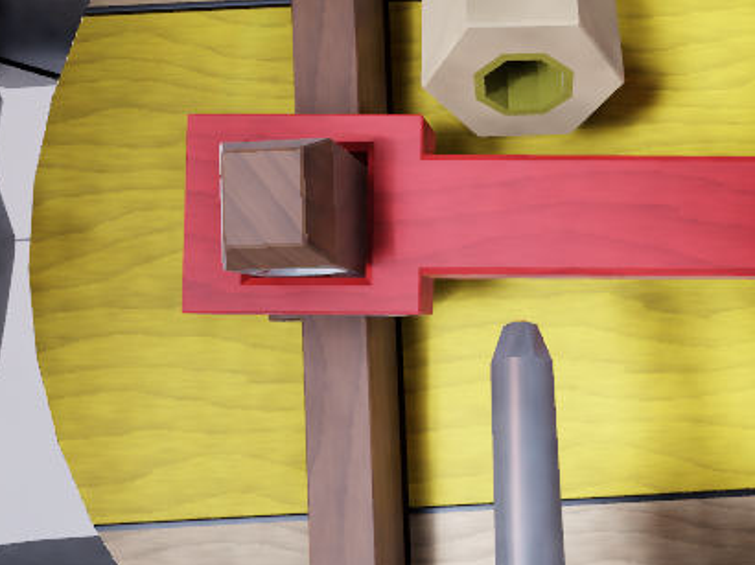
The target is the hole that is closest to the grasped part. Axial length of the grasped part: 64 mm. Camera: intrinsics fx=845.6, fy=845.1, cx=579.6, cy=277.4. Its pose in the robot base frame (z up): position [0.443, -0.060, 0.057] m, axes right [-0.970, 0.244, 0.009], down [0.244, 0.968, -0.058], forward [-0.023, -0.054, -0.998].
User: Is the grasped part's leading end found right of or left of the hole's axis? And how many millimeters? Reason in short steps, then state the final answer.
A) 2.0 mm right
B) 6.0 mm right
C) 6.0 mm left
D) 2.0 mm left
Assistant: Leading end at [520, 326], hole at [524, 85]
Gap along the axis ≈ 36.3 mm
Pushed straight in, it lands at [508, 72]
Its miss has a component of 15.0 px left
Scale that way ≈ 7.44 px/mm
Offset = 15.0 / 7.44 = 2.0 mm
So: D
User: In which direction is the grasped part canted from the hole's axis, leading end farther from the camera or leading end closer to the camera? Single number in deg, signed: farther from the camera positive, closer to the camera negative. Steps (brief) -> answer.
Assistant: If it were straight, the grasped part would be seen about 68° from end-on
It's seen about 69° from end-on
Its back end leans 69 - 68 = 1° farther from the camera, so its leading end points closer to the camera
So: -1
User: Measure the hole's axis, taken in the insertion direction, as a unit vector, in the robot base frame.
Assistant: [-0.16, -0.92, -0.36]
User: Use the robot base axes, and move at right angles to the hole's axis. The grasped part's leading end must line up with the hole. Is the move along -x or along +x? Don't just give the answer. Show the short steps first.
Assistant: Move right ≈ 2.0 mm, along [-0.98, 0.19, -0.05]
Move farther from the camera ≈ 3.0 mm, along [0.12, 0.35, -0.93]
x: 2.0 × -0.98 + 3.0 × 0.12 = -1.6 mm
So: -x
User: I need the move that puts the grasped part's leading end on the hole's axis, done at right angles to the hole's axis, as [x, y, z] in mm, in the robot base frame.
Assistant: [-1.6, 1.4, -2.9]
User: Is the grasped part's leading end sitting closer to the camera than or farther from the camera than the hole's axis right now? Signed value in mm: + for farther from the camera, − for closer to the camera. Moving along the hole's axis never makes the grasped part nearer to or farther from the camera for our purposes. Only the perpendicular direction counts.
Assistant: -3.0
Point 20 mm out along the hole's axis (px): [531, 214]
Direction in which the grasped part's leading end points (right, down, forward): [-0.07, -0.91, 0.41]
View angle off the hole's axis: 52 degrees
